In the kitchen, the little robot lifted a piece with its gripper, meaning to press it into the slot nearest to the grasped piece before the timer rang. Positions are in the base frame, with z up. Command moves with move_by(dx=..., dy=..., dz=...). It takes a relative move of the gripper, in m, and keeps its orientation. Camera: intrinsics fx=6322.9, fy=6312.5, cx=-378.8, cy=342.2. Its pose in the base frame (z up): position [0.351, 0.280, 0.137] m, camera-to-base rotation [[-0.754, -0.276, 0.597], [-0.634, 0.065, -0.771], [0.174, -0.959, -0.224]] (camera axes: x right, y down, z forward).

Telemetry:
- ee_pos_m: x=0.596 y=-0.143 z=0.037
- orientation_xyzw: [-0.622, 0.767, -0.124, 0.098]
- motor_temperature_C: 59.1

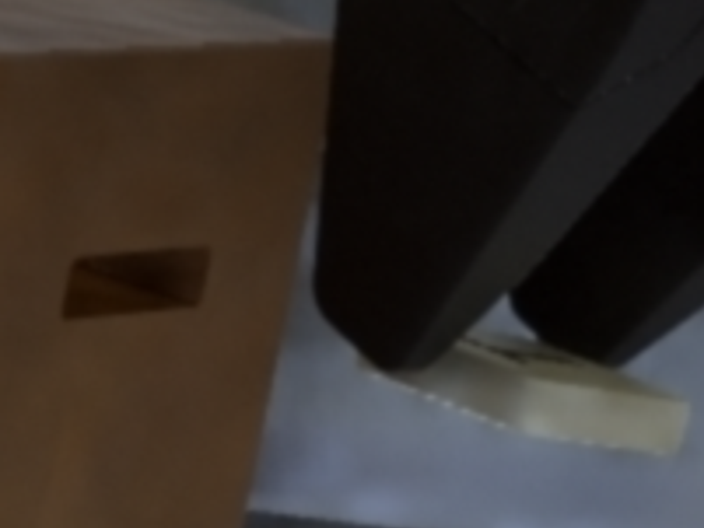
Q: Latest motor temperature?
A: 59.1 C
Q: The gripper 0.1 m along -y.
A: move_by(dx=0.000, dy=-0.100, dz=0.000)
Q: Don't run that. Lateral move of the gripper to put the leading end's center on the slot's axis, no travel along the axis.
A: move_by(dx=0.000, dy=0.006, dz=-0.001)
